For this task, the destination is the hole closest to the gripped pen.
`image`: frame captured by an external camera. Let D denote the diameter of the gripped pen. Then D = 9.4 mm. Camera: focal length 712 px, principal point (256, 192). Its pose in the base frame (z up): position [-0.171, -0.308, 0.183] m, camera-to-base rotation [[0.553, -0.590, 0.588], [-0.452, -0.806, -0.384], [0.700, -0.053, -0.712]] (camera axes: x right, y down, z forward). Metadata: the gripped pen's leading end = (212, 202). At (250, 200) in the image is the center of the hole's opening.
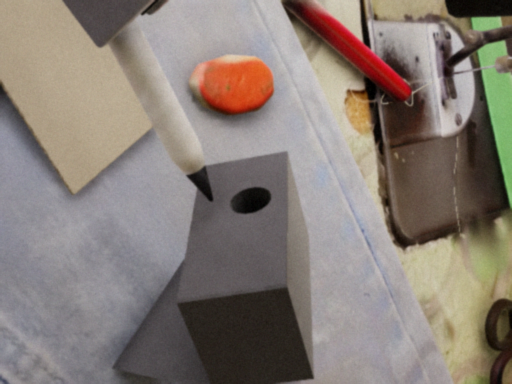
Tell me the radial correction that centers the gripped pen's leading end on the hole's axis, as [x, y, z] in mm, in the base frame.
[8.3, -2.0, 6.7]
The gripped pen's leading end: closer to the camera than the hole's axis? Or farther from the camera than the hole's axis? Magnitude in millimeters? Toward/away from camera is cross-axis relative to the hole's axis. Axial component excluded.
Closer, 1 mm
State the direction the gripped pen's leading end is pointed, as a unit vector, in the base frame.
[-0.01, -1.00, -0.06]
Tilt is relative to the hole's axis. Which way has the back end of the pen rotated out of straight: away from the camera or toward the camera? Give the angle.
Away from the camera, 10°
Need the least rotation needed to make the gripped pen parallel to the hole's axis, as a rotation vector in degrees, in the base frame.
[13, 0, 1]
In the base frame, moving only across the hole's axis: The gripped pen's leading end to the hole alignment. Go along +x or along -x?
+x
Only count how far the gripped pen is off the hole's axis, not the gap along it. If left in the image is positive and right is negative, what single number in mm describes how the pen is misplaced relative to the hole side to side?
+11 mm
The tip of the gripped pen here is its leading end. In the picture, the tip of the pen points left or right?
right
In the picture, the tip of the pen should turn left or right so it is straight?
left
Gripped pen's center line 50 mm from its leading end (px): (130, 48)
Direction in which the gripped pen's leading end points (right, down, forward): [0.40, 0.81, 0.41]
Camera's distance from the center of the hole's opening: 21.1 cm
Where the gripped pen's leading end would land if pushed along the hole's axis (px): (216, 212)
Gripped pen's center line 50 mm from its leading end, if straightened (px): (159, 48)
